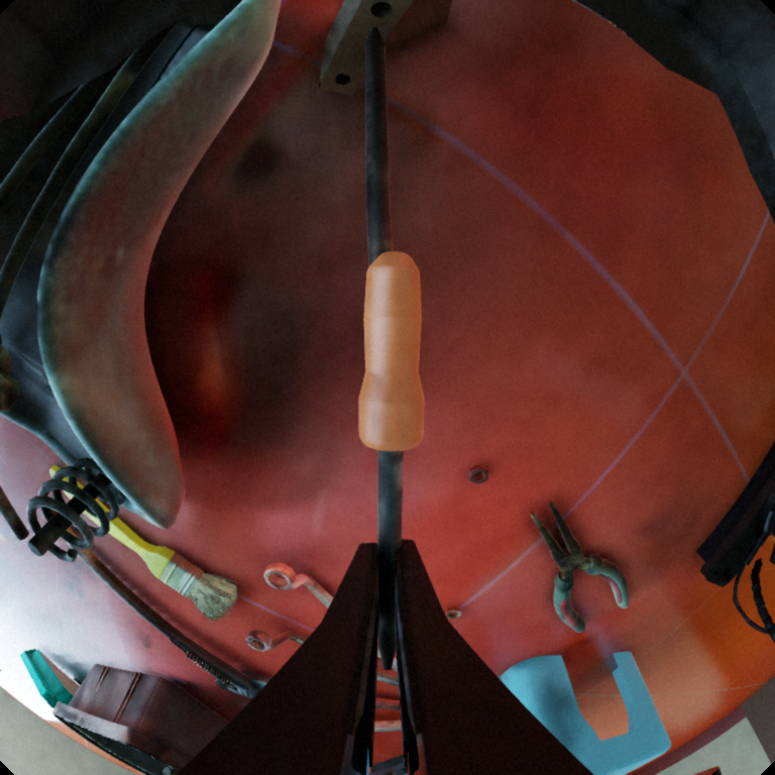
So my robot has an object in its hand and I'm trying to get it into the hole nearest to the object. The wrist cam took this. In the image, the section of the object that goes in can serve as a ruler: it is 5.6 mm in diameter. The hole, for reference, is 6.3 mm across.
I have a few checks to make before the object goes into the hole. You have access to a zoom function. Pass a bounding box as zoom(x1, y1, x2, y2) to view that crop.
zoom(300, 0, 420, 120)
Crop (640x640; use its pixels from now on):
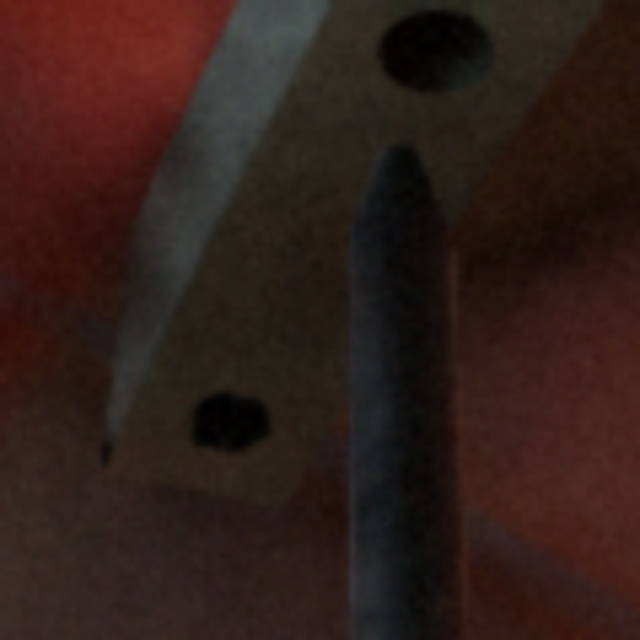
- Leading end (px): (400,155)
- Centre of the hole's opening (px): (436,52)
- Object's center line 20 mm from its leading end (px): (398,385)
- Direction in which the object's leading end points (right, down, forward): [-0.01, -0.99, -0.11]
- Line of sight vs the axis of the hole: 31°
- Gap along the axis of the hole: 3.2 mm
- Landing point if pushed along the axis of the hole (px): (400,128)
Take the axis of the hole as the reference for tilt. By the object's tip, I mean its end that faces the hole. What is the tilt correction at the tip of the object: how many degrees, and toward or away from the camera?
8° away from the camera
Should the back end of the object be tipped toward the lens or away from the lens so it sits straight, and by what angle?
Toward the lens, 8°
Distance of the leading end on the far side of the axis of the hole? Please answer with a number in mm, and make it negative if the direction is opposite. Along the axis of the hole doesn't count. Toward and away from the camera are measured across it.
5.7
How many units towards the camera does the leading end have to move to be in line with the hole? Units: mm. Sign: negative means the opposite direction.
5.7
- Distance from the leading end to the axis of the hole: 6.1 mm
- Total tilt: 8°
